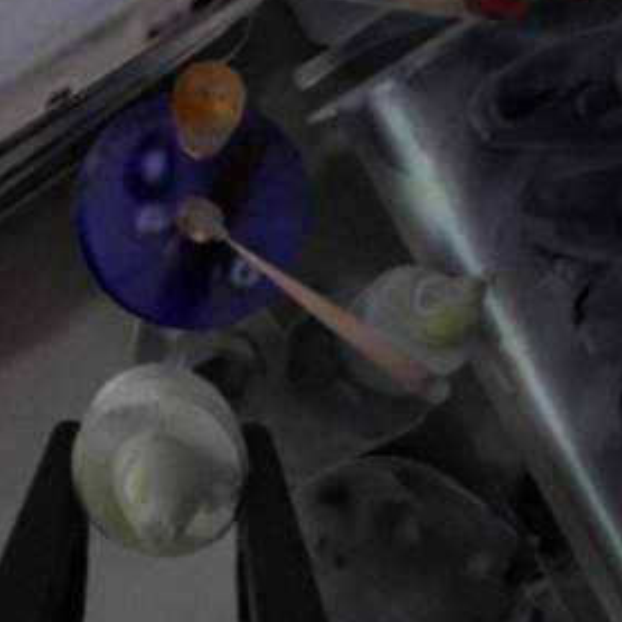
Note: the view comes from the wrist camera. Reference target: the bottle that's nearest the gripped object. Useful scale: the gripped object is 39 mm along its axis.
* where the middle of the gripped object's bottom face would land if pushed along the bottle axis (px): [162, 380]
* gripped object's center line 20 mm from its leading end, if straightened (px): [158, 487]
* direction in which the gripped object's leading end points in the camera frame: [0.07, -0.13, 0.99]
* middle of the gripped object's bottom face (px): [160, 438]
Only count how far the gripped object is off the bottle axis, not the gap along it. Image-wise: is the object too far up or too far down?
Too far up
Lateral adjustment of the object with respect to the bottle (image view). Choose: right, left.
Right
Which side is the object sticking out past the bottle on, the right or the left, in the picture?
left
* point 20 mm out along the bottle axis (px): [228, 423]
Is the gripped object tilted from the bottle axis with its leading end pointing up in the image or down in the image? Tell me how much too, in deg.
4° down
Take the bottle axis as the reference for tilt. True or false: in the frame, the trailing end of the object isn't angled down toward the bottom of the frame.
True
